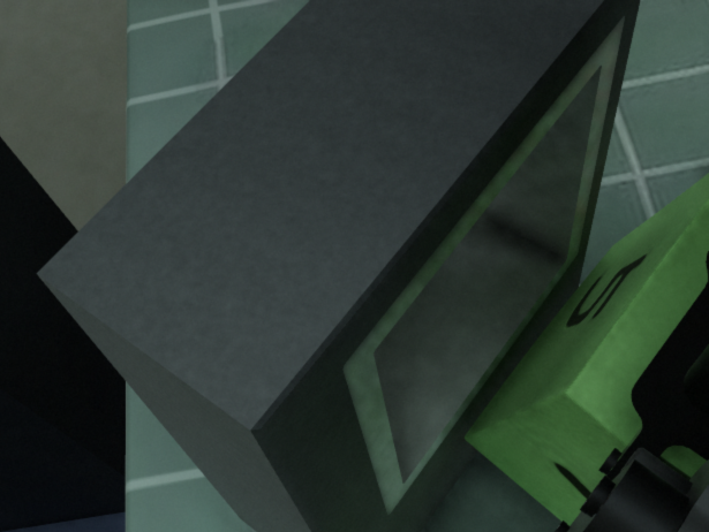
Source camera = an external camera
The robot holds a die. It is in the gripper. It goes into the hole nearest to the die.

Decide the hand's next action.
Swing the die's tail end 10 degrees toward the top of the picture and 16 degrees to the near side, pivoting on its leading end. Shift the die 9.8 mm toward the bottom of the picture and 23.3 mm to the near side. Then push it straight in.
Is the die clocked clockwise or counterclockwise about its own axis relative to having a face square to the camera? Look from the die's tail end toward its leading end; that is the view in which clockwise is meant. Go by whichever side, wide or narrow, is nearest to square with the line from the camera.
clockwise
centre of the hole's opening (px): [492, 295]
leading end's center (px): [591, 299]
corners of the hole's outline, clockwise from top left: [602, 62], [566, 260], [402, 485], [373, 351]
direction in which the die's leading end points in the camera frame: [-0.76, -0.64, 0.10]
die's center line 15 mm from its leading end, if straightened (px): [651, 332]
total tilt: 19 degrees
